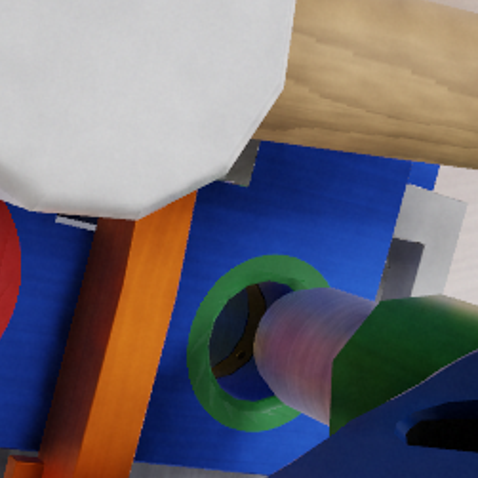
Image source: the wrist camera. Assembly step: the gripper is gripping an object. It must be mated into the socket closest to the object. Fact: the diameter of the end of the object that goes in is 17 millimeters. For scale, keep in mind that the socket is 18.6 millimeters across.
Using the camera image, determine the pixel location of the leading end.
(297, 340)
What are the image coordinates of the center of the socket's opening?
(267, 344)
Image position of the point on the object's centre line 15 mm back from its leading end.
(362, 368)
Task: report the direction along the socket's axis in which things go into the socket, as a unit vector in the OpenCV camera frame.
[-0.56, -0.22, 0.80]
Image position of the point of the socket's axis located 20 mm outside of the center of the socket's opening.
(346, 379)
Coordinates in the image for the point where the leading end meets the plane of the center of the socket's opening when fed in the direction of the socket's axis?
(250, 321)
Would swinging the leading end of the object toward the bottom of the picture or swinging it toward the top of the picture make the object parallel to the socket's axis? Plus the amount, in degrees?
down, 0.3°
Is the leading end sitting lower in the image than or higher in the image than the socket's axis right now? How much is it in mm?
higher, 2 mm
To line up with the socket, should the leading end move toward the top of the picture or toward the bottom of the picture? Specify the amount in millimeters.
down, 2 mm
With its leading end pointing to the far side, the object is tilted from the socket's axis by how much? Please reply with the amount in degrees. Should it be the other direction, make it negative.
+0.6
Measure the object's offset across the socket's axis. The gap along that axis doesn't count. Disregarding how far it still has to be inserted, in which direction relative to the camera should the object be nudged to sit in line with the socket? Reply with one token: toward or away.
away
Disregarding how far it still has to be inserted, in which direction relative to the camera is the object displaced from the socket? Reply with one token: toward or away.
toward
